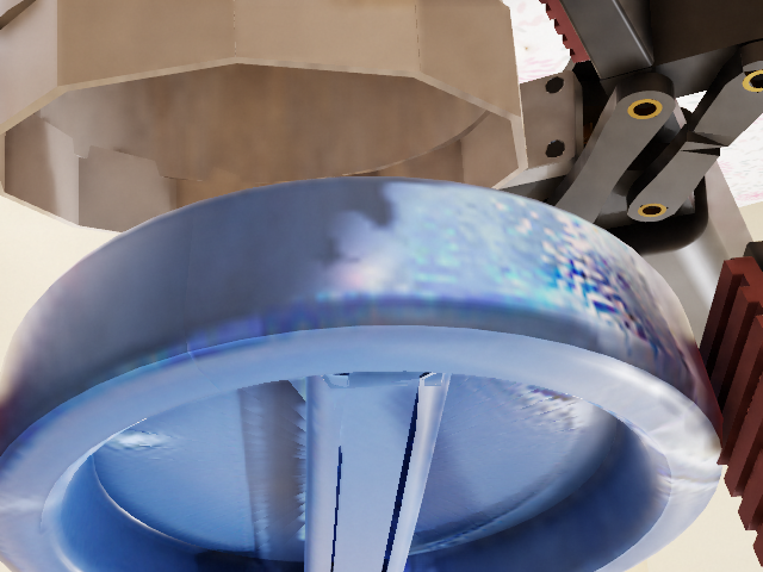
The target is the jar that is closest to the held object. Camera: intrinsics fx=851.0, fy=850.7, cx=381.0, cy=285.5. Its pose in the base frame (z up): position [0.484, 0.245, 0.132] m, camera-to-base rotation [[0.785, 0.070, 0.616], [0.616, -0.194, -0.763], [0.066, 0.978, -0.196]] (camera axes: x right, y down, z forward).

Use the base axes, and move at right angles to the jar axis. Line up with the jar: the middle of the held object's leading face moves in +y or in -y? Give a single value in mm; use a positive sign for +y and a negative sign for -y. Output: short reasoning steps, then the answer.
Move right ≈ -10.9 mm, along [0.83, 0.56, 0.00]
Move away from the camera ≈ 6.1 mm, along [0.56, -0.83, 0.00]
y: -10.9 × 0.56 + 6.1 × -0.83 = -11.2 mm
Answer: -11.2
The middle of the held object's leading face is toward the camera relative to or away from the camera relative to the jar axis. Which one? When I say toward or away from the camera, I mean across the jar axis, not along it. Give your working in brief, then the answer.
Leading end at (355, 408), jar at (265, 180)
Gap along the axis ≈ 34.4 mm
Pushed straight on, it lands at (340, 163)
Its miss has a component of 14.0 px toward the camera
Scale that way ≈ 2.31 px/mm
Offset = 14.0 / 2.31 = 6.1 mm
Answer: Toward
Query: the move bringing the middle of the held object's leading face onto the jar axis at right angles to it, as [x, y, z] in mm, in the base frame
[-5.6, -11.1, 0.0]
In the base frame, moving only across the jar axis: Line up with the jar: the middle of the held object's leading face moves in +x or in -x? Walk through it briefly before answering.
Move right ≈ -10.9 mm, along [0.83, 0.56, 0.00]
Move away from the camera ≈ 6.1 mm, along [0.56, -0.83, 0.00]
x: -10.9 × 0.83 + 6.1 × 0.56 = -5.6 mm
Answer: -x
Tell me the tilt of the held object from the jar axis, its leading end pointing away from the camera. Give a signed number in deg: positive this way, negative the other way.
27
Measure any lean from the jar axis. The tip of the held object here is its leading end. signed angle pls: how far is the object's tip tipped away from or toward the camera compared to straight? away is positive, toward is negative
+27°
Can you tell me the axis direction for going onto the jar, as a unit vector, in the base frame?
[0.00, 0.00, -1.00]
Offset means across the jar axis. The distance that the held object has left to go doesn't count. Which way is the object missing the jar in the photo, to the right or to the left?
It's missing it to the right.
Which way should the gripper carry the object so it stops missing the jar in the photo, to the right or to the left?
It should carry it to the left.
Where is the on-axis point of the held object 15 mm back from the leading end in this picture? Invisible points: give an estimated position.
(362, 515)
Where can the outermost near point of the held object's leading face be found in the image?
(364, 169)
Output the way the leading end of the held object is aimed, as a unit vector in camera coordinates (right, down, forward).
[-0.08, -0.78, 0.62]
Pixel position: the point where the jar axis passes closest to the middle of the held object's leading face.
(275, 416)
